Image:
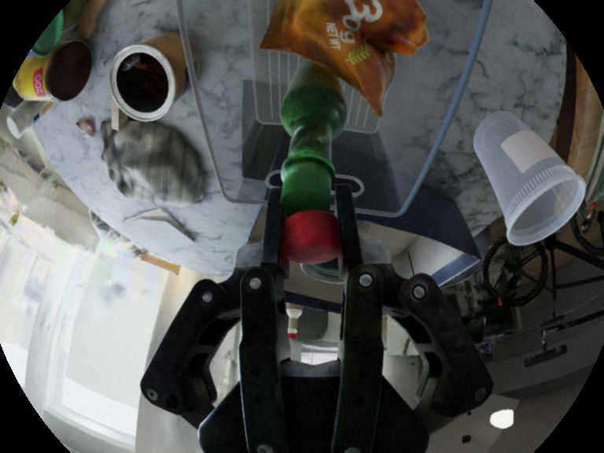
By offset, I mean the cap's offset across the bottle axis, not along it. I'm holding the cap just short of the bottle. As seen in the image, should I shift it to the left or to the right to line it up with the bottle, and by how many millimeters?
To the left, 3.5 mm
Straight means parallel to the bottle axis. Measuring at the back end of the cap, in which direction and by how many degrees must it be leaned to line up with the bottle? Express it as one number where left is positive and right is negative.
+6°
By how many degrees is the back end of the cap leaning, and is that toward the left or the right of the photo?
6°, toward the right.
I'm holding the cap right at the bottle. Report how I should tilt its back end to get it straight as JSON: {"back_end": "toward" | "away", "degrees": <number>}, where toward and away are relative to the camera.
{"back_end": "toward", "degrees": 5}
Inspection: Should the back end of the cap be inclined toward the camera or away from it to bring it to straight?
The back end should be inclined 5° toward the camera.
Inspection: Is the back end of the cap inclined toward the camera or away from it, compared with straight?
The back end is inclined 5° away from the camera.
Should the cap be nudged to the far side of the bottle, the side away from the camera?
No
